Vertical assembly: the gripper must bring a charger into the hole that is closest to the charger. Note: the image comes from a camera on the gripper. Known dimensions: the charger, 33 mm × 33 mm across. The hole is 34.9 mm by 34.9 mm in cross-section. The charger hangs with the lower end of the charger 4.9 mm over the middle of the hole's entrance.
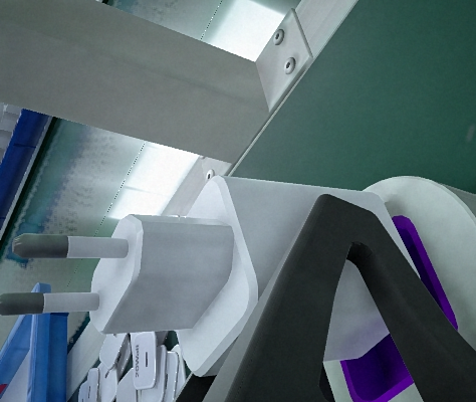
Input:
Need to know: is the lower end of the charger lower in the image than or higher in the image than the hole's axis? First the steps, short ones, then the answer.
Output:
Leading end at [363, 275], hole at [381, 312]
Gap along the axis ≈ 4.9 mm
Pushed straight in, it lands at [378, 277]
Its miss has a component of 33.7 px toward the top of the picture
Scale that way ≈ 4.02 px/mm
Offset = 33.7 / 4.02 = 8.4 mm
Answer: higher
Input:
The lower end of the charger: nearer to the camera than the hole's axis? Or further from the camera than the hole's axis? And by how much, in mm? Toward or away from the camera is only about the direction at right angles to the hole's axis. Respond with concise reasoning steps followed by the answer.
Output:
Leading end at [363, 275], hole at [381, 312]
Gap along the axis ≈ 4.9 mm
Pushed straight in, it lands at [378, 277]
Its miss has a component of 7.7 px further from the camera
Scale that way ≈ 2.71 px/mm
Offset = 7.7 / 2.71 = 2.8 mm
Answer: further, 2.8 mm
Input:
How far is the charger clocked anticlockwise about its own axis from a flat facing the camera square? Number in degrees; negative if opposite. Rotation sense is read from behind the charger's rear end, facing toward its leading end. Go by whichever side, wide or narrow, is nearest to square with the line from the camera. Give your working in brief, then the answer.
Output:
Across its leading end, its midline runs from [340, 222] to [389, 334]
Square to the camera, that would run from [362, 209] to [364, 342]
So it's rolled about 33° anticlockwise
Answer: 33
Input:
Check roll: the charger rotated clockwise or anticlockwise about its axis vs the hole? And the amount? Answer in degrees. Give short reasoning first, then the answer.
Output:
Across its leading end, its midline runs from [340, 222] to [389, 334]
Matched to the hole, that would run from [340, 223] to [390, 334]
So it's rolled about 1° clockwise
Answer: clockwise, 1 deg
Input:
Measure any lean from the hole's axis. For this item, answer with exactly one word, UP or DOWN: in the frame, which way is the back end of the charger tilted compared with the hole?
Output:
DOWN
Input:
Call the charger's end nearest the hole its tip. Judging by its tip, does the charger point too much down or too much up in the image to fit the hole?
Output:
up
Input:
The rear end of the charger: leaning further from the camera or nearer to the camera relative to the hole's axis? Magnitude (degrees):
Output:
nearer, 1 deg
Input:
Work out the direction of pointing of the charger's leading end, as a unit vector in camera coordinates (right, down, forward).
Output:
[0.80, 0.07, 0.60]
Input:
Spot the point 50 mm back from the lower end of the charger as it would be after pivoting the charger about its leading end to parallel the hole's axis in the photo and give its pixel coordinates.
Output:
[176, 243]
